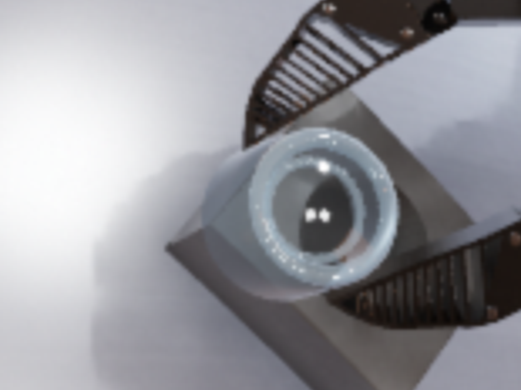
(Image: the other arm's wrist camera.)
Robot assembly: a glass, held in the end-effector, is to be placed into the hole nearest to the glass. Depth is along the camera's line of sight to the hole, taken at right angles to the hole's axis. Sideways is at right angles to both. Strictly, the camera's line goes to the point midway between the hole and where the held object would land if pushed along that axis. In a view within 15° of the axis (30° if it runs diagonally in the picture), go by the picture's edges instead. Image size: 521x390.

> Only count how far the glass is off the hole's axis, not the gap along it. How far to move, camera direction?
34.6 mm away from the camera.
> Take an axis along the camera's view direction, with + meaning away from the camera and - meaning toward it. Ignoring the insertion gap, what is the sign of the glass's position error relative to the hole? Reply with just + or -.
-
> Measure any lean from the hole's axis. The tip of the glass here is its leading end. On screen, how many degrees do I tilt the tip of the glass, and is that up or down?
3°, down
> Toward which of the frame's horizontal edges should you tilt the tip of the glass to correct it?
Toward the bottom edge
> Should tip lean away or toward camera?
toward
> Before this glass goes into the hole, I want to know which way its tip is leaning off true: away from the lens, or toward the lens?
Away from the lens
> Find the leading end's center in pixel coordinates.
[279, 221]
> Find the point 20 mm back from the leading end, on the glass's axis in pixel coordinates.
[300, 214]
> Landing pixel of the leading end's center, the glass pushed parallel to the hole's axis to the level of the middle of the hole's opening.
[263, 228]
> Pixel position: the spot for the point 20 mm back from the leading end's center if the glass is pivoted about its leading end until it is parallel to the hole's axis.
[308, 207]
